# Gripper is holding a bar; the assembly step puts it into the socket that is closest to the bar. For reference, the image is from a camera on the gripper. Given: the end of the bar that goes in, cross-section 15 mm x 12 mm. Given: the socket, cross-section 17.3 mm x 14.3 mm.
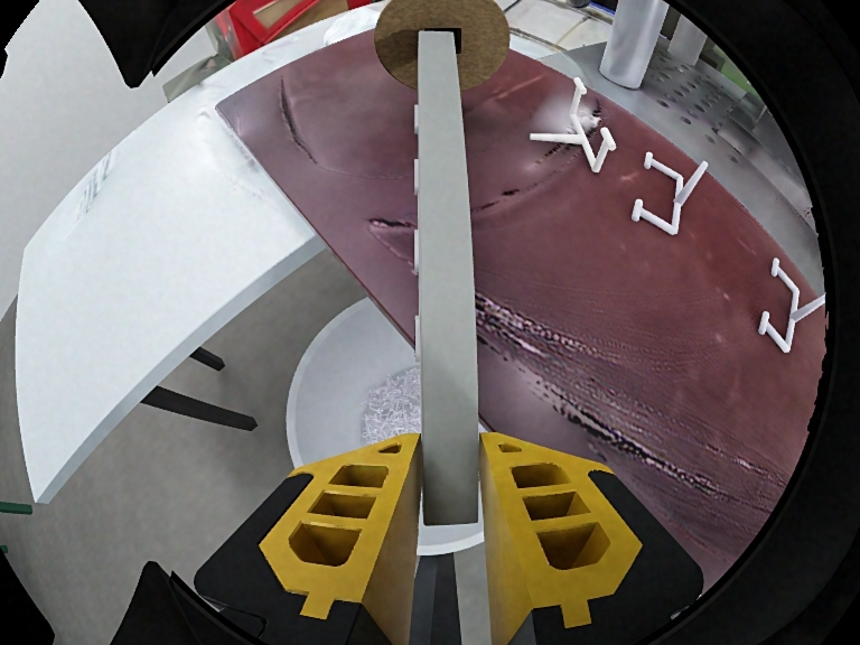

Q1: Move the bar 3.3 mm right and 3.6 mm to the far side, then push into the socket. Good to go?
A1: Not yet. Swing the bar's back end 13 degrees to the near side, pivoting on its leading end. Roll it 5 degrees counterclockwise, as seen from its back end. Then make that move, and push it straight in.
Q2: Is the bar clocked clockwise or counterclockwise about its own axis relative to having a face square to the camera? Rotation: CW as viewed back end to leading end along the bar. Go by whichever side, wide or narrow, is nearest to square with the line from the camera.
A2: clockwise
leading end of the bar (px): (435, 40)
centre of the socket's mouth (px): (442, 41)
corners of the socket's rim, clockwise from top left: (423, 28), (461, 28), (461, 53), (424, 54)
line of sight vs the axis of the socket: 22 degrees
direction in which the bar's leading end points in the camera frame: [-0.02, -0.99, 0.16]
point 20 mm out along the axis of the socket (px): (444, 57)
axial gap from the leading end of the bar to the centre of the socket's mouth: 8.0 mm
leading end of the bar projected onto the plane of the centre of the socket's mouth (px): (434, 35)
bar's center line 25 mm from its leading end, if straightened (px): (437, 62)
